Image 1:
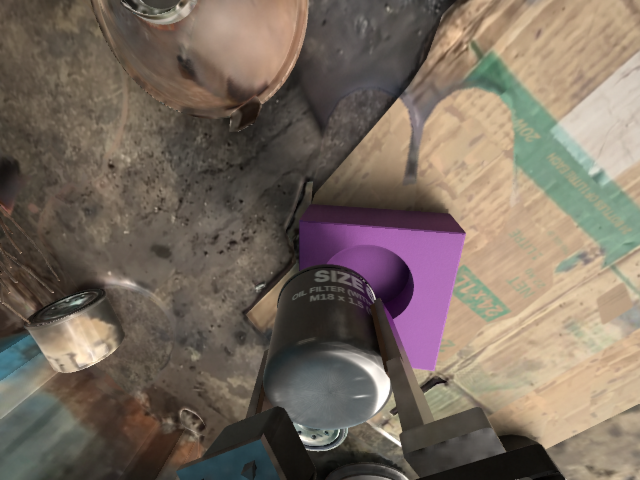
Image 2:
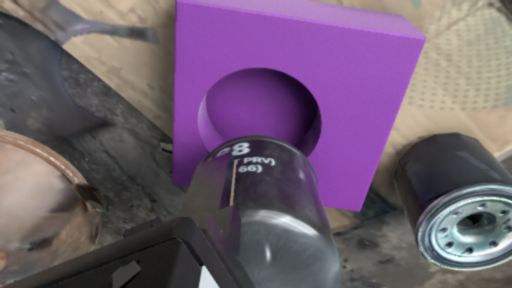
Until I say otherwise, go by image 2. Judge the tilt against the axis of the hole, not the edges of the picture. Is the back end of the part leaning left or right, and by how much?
Right, 3°
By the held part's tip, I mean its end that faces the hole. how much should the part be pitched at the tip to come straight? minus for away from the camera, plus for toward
+8°
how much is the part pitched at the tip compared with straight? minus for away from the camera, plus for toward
-8°
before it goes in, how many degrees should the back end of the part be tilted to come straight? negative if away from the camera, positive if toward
-8°
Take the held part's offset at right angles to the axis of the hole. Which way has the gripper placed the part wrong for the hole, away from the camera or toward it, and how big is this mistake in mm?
Away from the camera, 27 mm.
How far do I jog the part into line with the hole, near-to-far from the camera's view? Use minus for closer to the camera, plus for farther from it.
-27 mm
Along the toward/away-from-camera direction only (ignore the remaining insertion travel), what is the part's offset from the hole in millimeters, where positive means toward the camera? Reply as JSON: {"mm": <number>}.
{"mm": -27}
